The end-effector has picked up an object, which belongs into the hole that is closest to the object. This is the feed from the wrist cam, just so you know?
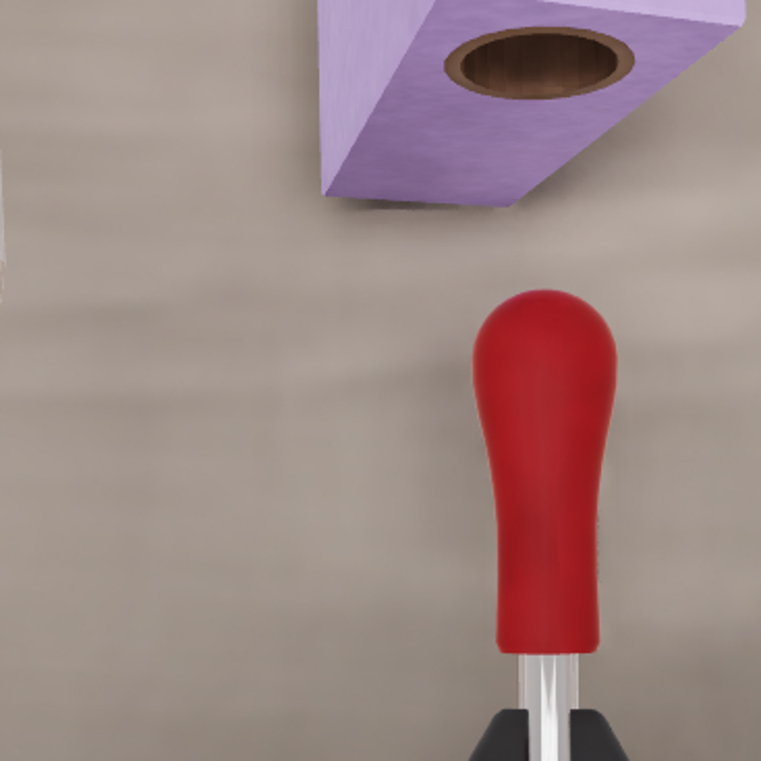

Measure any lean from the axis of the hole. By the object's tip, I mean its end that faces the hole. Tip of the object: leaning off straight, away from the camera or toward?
Away

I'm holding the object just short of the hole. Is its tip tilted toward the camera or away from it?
Away from the camera.

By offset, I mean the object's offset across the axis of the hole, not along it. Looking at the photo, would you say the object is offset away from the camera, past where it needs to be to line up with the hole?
Yes
